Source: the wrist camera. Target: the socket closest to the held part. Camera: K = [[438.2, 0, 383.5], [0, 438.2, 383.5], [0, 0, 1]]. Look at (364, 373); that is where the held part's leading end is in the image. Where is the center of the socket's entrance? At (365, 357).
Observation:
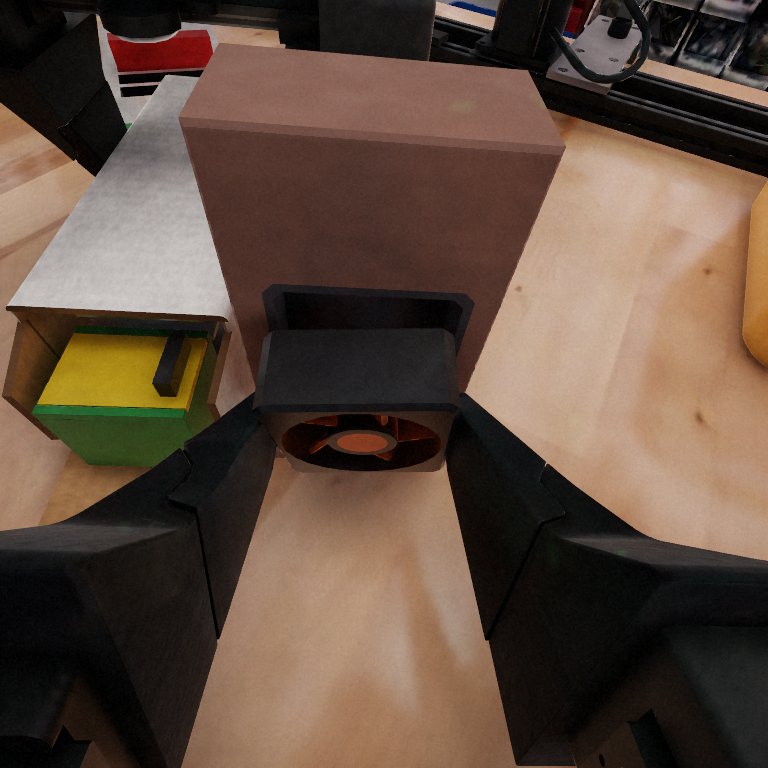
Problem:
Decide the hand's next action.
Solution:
Tilt the held part's rear end 7° toward the camera, pivoting on its leading end. Roll it 6° clockwise, as seen from its rear end. Shift the held part 0.6 mm toward the camera. Then slide it straight in.
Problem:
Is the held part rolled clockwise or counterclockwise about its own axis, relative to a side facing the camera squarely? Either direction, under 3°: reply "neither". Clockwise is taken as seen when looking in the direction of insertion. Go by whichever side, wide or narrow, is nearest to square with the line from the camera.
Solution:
Counterclockwise
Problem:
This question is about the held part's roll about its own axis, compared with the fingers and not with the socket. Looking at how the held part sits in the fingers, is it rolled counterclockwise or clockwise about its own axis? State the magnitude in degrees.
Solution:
7° counterclockwise
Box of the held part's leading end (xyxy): [261, 324, 455, 409]
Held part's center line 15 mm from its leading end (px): (362, 427)
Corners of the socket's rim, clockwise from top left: (271, 291), (465, 301), (433, 404), (290, 399)
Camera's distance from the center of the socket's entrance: 11.6 cm
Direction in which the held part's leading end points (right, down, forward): [0.00, -0.88, 0.48]
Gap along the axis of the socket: 5.1 mm
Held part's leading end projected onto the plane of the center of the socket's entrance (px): (364, 358)
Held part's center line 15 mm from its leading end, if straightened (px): (363, 424)
